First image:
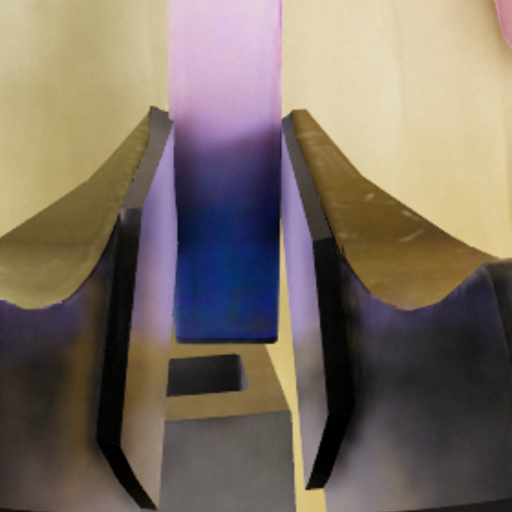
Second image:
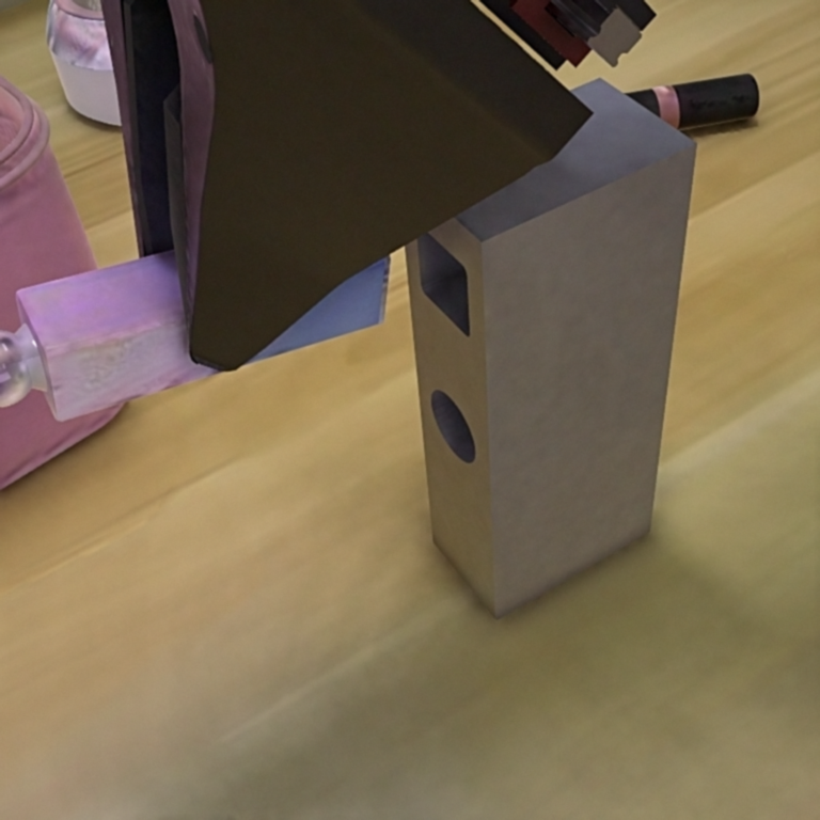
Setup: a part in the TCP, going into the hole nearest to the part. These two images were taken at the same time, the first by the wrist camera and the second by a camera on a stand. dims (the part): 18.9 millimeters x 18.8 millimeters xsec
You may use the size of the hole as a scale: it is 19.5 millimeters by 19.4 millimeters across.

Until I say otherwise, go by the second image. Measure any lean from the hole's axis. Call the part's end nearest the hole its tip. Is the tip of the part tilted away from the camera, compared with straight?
Yes
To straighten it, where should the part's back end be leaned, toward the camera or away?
It should be leaned away from the camera.
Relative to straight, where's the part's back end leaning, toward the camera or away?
It's leaning toward the camera.
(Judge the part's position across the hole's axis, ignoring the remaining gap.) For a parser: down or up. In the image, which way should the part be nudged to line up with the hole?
down
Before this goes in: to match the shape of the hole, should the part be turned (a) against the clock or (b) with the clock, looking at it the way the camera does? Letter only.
a
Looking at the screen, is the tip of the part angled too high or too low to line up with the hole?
Too low
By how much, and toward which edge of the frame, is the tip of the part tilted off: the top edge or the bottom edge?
7.5° toward the bottom edge
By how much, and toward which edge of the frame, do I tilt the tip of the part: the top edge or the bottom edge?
7.5° toward the top edge
